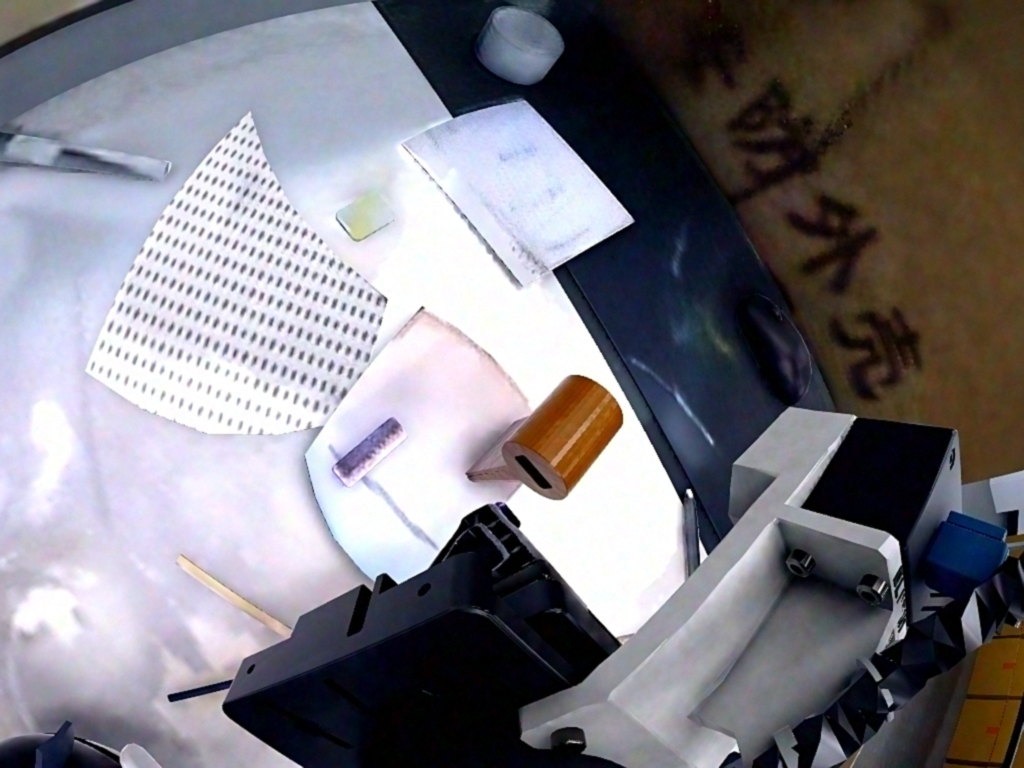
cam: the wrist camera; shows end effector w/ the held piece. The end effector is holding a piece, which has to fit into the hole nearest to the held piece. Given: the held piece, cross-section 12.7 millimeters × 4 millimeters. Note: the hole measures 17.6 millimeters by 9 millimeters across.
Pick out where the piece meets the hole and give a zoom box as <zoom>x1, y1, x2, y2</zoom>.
<zoom>470, 420, 600, 550</zoom>
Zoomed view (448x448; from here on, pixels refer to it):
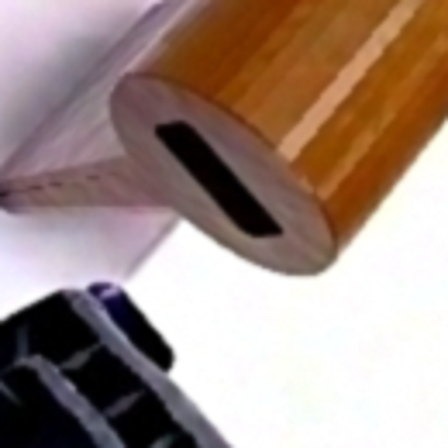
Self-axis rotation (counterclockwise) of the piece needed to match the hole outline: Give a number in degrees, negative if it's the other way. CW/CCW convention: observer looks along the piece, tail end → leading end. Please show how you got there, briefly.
Across its leading end, its midline runs from (106, 275) to (173, 355)
Matched to the hole, that would run from (102, 274) to (178, 356)
So it's rolled about 8° clockwise
Final answer: 8
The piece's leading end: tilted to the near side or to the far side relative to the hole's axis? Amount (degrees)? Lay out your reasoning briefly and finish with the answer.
Leading end at (140, 316)
10 mm back along its center line: (79, 385)
If it were straight, that would be at (79, 385)
The difference has a component of 0.1 px to the far side
At about 2.42 px/mm, that's 0.1 / 2.42 = 0.0 mm
Its tail end leans asin(0.0 / 10) = 0° that way
Final answer: 0 degrees
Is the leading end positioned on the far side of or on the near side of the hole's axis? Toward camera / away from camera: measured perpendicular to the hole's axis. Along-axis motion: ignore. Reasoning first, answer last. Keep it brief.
Leading end at (140, 316), hole at (217, 180)
Gap along the axis ≈ 18.7 mm
Pushed straight in, it lands at (246, 192)
Its miss has a component of 10.3 px to the near side
Scale that way ≈ 3.53 px/mm
Offset = 10.3 / 3.53 = 2.9 mm
Final answer: near side
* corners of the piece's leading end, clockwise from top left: (96, 273), (116, 277), (184, 358), (163, 352)
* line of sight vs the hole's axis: 67 degrees
